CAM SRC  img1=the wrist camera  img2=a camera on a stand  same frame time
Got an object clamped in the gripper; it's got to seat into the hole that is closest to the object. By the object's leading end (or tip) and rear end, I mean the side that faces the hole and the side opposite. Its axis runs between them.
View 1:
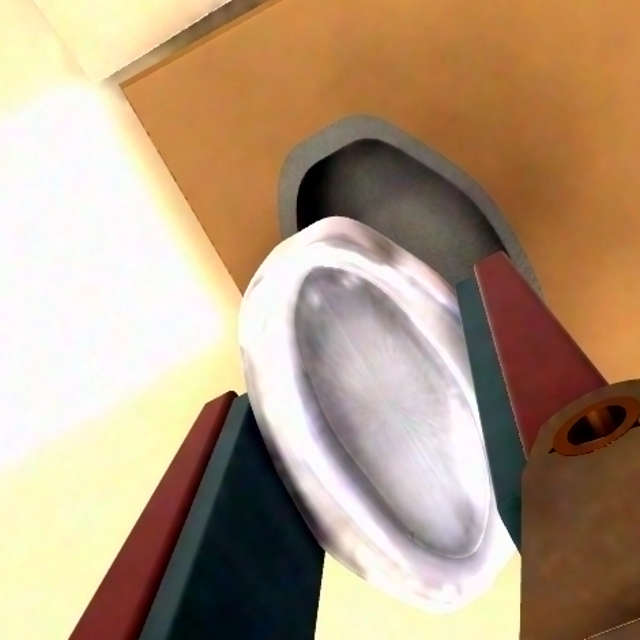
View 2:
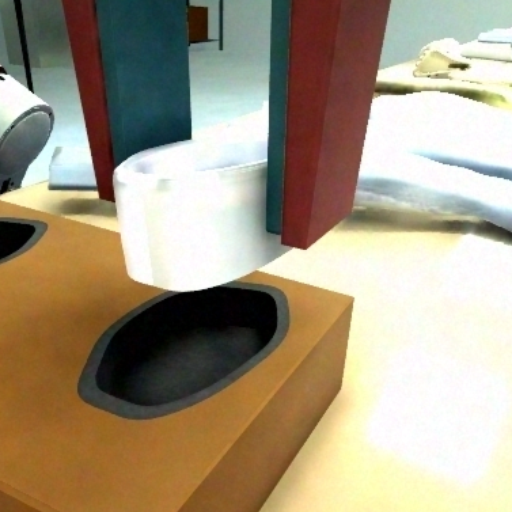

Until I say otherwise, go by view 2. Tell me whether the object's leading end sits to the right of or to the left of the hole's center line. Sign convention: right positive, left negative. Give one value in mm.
6.6
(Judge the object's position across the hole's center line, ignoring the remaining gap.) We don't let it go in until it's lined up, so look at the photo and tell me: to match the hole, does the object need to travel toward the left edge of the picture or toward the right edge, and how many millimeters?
Toward the left edge, 6.6 mm
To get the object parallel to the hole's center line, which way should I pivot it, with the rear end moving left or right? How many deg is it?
Right, 2°
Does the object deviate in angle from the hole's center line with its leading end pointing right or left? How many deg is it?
Right, 2°
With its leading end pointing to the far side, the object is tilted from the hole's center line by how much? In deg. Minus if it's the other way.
1
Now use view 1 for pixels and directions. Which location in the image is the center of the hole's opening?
(416, 290)
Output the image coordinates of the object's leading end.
(392, 384)
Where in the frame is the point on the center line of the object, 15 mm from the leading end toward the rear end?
(391, 429)
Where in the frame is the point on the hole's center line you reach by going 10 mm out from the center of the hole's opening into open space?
(417, 311)
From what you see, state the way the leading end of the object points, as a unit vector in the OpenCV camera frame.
[-0.02, -0.06, 1.00]
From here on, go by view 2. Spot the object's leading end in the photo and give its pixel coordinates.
(226, 234)
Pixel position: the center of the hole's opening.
(194, 334)
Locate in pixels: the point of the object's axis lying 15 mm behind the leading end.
(225, 154)
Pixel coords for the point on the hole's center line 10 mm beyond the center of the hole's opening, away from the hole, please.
(193, 292)
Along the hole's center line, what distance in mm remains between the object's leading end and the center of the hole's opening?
22.7 mm
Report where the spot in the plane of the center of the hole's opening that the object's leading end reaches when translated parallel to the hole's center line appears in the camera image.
(225, 334)
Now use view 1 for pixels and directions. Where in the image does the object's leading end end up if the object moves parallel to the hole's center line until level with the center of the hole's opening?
(393, 326)
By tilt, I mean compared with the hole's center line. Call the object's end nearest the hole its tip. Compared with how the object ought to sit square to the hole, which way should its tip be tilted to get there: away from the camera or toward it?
Toward it
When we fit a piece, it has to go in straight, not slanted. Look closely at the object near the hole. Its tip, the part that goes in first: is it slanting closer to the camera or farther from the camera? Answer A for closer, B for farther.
B
